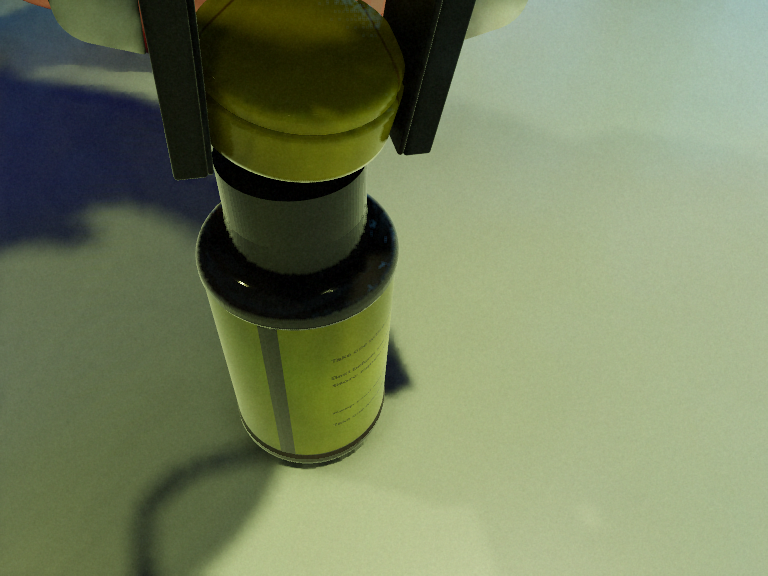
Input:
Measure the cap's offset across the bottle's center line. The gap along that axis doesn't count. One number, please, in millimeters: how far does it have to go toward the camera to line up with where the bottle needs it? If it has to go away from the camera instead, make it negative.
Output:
+3.1 mm

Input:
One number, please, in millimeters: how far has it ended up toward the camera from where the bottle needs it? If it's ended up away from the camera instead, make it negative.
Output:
-3.1 mm

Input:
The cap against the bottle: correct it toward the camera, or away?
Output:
toward the camera

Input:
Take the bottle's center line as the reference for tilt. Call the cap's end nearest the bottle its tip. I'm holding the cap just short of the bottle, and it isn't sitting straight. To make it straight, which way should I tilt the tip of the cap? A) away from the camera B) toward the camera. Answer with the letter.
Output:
B

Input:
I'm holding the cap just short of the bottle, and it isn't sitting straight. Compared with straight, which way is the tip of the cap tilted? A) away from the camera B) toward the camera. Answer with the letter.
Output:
A

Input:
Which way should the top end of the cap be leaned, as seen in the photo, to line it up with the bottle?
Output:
Left

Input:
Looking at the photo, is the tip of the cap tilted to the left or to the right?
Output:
To the left.

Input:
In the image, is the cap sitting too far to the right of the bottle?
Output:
Yes

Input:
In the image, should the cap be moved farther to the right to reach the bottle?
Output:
No

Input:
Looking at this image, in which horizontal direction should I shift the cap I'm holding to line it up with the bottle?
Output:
To the left.
